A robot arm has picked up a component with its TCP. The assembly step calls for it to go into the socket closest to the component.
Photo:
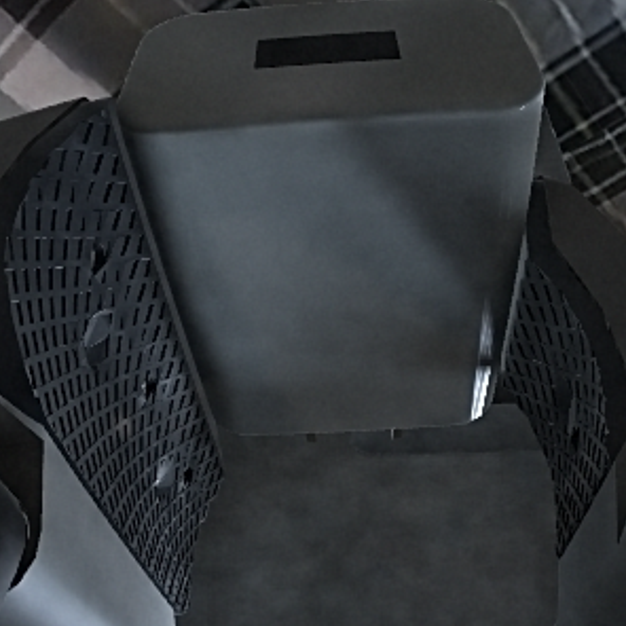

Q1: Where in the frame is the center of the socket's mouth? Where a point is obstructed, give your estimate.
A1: [457, 396]
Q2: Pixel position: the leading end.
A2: [354, 427]
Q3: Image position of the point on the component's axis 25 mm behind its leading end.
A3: [347, 324]
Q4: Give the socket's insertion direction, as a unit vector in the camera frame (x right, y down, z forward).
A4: [0.11, 0.74, 0.67]
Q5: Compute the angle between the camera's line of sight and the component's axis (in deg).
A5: 31
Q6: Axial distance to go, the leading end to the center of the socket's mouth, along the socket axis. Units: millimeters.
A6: 8.2 mm
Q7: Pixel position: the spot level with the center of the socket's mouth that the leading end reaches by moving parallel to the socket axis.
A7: [356, 455]
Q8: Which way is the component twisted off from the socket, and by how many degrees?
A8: Counterclockwise, 4°
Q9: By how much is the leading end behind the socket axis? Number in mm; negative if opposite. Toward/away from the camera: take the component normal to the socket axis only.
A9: -11.9
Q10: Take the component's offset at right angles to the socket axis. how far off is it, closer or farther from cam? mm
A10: closer, 11.9 mm
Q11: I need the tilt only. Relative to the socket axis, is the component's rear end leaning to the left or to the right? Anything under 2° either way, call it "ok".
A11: ok
